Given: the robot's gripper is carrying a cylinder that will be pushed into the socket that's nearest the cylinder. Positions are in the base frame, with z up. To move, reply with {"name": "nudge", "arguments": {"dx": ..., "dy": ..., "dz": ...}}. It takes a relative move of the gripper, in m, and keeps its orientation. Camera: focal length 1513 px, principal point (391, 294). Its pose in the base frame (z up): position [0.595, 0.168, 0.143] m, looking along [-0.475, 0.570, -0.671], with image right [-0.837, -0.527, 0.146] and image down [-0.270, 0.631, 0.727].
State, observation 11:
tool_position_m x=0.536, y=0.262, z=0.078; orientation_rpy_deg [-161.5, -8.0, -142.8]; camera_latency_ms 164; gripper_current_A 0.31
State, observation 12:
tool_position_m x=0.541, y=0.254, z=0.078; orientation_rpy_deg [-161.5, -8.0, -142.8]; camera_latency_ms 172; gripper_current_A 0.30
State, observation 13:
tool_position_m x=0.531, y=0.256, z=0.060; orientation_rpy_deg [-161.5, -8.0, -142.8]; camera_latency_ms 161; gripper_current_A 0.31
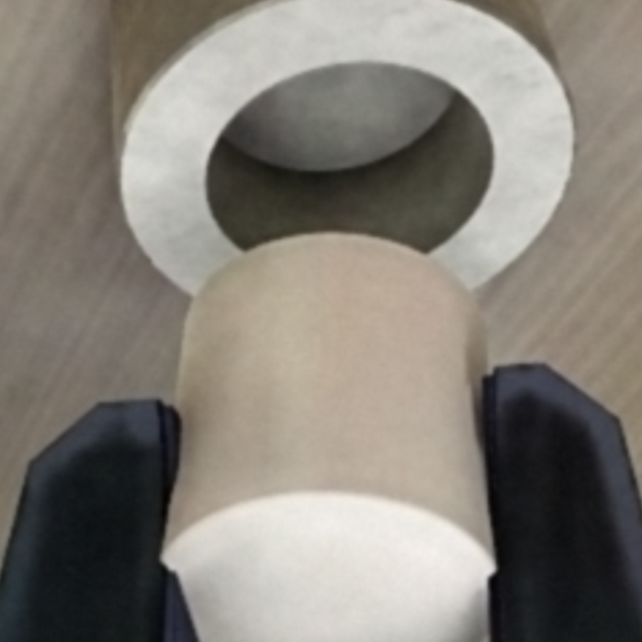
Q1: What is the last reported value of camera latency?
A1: 161 ms
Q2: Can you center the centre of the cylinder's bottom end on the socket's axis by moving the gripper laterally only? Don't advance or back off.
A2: {"name": "nudge", "arguments": {"dx": -0.002, "dy": -0.004, "dz": 0.000}}
